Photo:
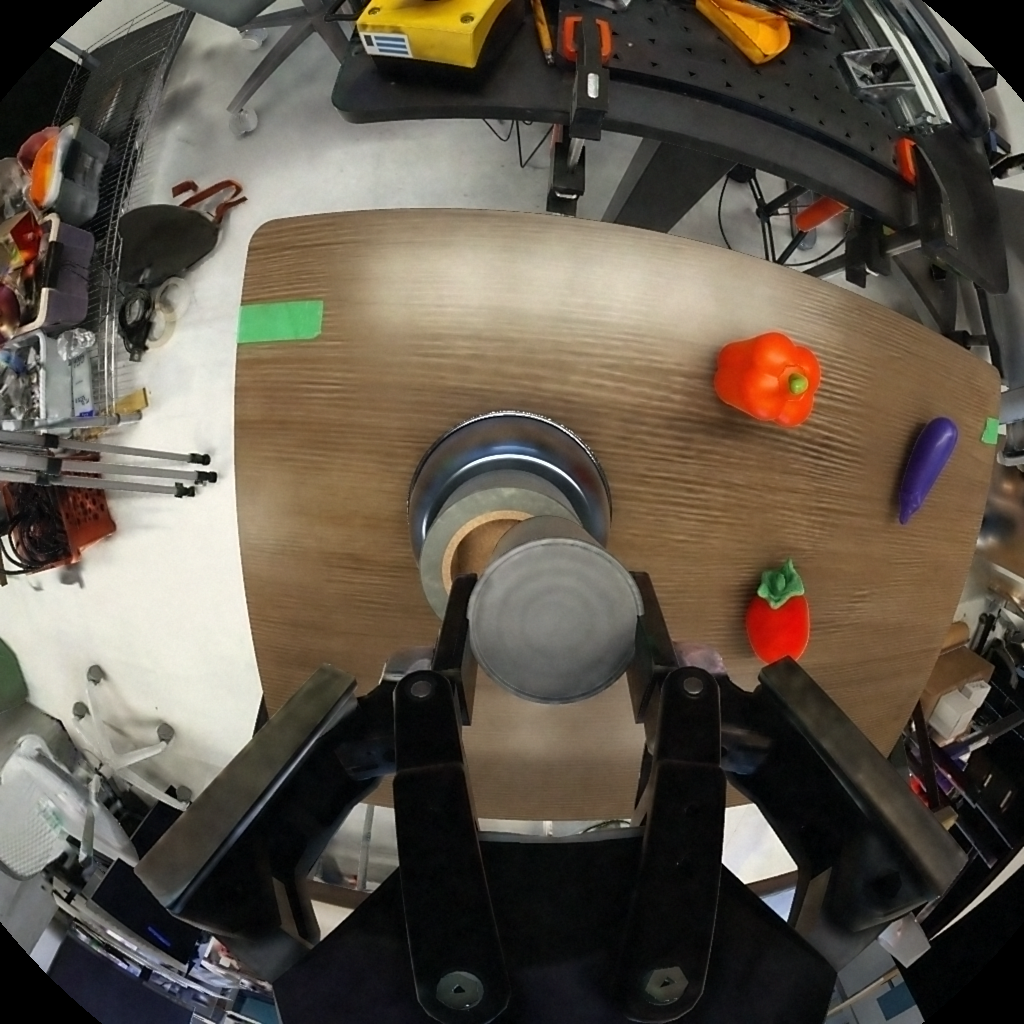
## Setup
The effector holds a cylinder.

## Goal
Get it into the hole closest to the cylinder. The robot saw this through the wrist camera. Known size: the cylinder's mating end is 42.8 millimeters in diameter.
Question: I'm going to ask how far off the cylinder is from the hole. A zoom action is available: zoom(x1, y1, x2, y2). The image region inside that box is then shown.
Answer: zoom(370, 460, 690, 780)
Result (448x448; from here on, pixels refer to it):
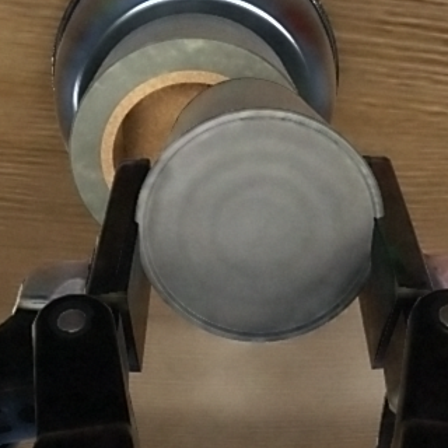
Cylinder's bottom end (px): (247, 156)
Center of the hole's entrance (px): (191, 159)
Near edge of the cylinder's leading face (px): (240, 77)
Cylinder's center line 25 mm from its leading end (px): (251, 179)
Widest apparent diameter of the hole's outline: 159 px
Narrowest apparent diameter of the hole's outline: 146 px
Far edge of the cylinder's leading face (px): (252, 232)
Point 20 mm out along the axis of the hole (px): (191, 189)
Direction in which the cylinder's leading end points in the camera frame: [0.04, -0.07, 1.00]
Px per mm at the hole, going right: 3.6
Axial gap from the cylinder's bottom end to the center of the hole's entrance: 6 mm
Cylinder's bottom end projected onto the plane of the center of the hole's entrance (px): (245, 148)
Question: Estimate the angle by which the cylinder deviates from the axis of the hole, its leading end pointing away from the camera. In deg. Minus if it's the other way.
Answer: 10
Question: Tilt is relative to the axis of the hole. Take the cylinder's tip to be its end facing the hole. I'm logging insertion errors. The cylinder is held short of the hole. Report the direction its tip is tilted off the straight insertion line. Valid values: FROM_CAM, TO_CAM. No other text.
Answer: FROM_CAM
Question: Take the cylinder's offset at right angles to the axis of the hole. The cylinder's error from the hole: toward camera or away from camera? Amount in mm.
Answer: Toward camera, 2 mm.
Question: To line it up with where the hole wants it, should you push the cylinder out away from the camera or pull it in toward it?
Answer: Push out
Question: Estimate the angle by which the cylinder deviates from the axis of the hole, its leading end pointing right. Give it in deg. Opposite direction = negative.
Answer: 1
